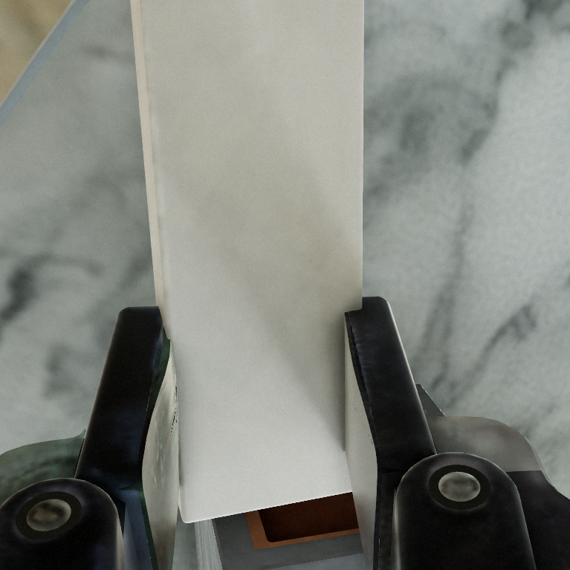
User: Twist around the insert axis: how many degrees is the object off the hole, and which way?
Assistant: 3°, counterclockwise

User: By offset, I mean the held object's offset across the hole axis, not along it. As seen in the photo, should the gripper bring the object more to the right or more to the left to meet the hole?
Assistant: It should bring it more to the right.

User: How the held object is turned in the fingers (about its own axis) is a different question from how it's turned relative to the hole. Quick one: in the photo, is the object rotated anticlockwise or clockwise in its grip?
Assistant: It's rotated anticlockwise in its grip.

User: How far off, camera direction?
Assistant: 15.4 mm too close to the camera.
